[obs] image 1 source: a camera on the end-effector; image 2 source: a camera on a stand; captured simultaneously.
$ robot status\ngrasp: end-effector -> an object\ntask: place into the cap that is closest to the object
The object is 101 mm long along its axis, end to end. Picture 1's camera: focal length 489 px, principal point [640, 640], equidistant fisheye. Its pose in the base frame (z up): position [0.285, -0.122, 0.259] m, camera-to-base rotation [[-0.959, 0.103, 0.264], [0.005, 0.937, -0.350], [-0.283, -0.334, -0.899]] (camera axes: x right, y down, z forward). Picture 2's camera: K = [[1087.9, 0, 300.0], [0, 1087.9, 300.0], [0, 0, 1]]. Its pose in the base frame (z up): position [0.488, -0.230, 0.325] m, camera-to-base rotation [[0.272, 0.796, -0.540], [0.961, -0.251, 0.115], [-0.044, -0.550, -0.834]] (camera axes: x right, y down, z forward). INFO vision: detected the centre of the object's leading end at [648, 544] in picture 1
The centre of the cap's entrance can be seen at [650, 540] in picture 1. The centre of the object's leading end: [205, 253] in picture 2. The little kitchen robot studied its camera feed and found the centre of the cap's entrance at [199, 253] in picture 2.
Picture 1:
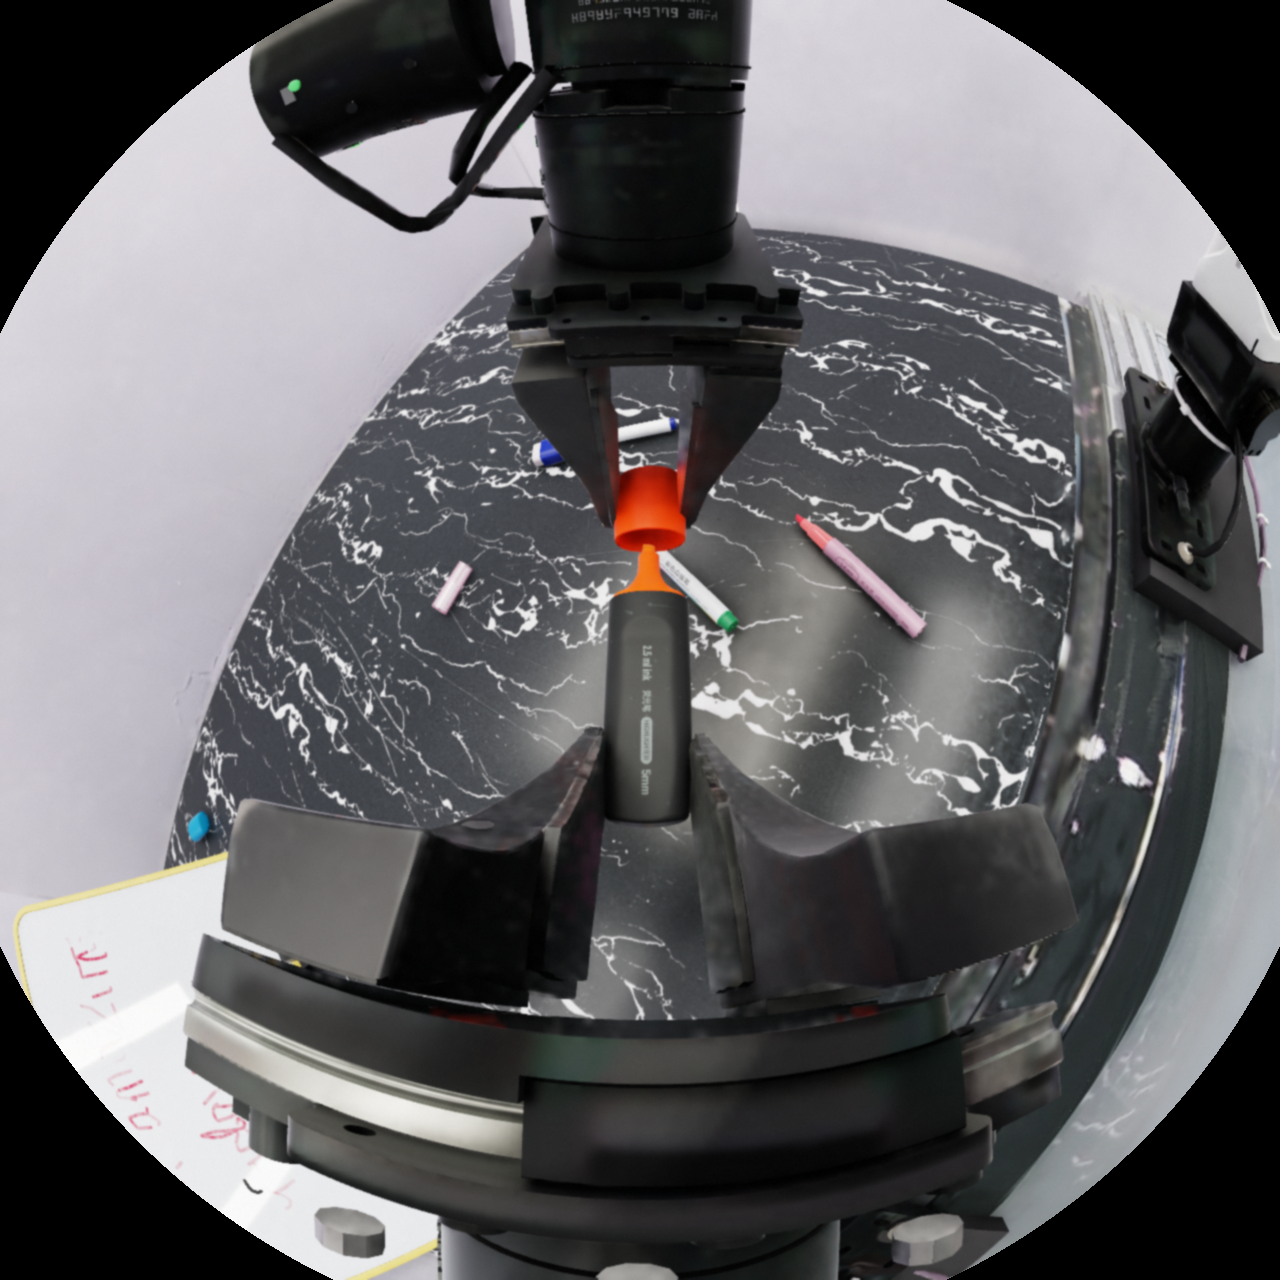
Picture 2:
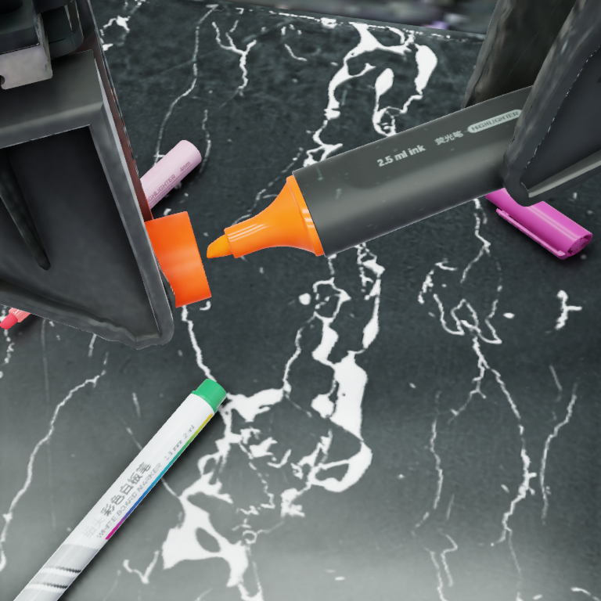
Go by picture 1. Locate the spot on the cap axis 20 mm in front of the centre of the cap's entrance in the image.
[650, 586]

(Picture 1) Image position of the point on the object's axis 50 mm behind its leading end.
[647, 663]

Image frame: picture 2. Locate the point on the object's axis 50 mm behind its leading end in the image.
[394, 181]

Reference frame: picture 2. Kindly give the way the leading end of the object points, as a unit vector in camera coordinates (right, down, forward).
[-0.94, 0.35, 0.00]

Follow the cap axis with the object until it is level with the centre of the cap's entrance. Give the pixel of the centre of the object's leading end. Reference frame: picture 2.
[199, 254]

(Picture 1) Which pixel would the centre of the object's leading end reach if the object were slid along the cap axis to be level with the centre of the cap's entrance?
[648, 540]

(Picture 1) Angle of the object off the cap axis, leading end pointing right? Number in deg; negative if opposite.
0

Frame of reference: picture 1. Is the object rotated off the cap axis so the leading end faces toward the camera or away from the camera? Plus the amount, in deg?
away, 7°

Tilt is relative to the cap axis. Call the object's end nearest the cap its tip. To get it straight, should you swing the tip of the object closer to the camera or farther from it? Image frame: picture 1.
closer

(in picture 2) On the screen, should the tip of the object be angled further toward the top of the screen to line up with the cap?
Yes
